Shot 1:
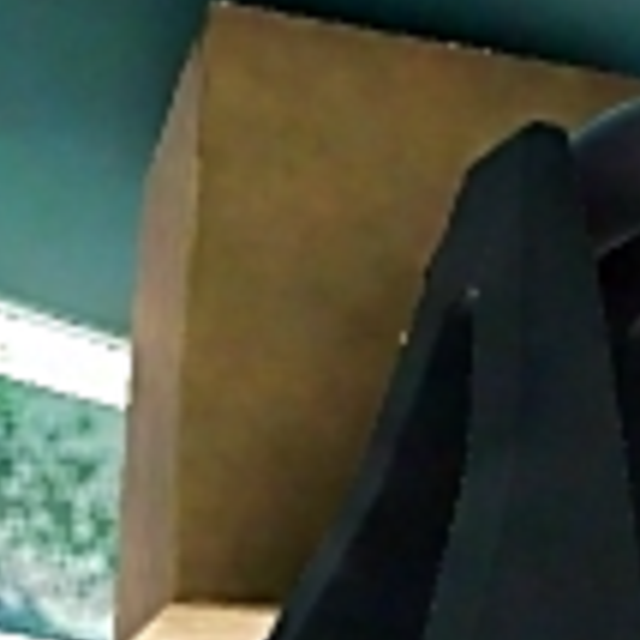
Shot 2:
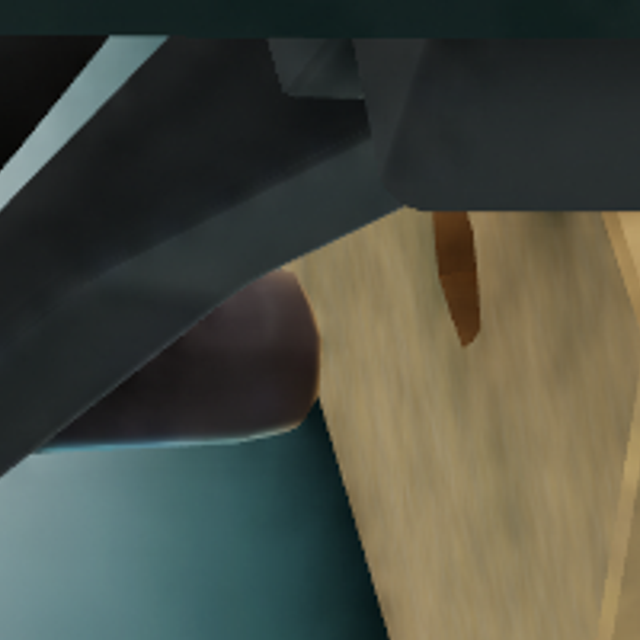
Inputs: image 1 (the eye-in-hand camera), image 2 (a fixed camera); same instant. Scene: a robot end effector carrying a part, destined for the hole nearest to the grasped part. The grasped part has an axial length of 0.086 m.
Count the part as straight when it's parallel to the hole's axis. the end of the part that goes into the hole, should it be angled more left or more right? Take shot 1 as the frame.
right
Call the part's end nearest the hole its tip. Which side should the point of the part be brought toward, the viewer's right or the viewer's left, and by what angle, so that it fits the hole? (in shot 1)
The viewer's right, 2°
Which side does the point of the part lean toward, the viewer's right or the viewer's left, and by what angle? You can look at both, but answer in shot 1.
The viewer's left, 2°
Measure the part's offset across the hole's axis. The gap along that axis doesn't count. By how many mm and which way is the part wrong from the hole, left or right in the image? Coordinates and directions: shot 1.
1 mm left
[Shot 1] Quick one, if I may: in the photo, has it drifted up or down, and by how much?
Up, 6 mm
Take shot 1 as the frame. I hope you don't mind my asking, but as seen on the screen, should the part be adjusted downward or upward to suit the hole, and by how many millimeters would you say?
Downward, 6 mm
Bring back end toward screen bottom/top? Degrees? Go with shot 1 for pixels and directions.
Toward screen top, 7°
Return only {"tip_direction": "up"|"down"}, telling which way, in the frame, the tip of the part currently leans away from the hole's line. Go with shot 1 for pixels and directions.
{"tip_direction": "up"}
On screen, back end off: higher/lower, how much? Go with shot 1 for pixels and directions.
Lower, 7°
